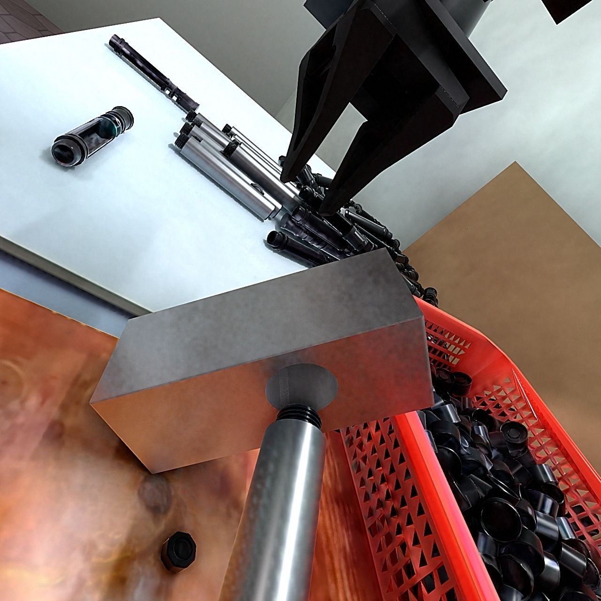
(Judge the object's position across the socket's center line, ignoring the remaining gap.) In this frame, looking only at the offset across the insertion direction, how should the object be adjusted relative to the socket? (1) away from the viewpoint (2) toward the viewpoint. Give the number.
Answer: 2

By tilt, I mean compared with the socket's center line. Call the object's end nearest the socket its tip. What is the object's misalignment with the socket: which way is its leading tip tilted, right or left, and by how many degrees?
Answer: Right, 13 degrees

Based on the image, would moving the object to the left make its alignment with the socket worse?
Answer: Yes

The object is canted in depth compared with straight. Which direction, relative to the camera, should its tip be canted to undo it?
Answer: Toward the camera

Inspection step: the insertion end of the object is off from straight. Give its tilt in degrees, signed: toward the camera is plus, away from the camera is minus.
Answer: -2°
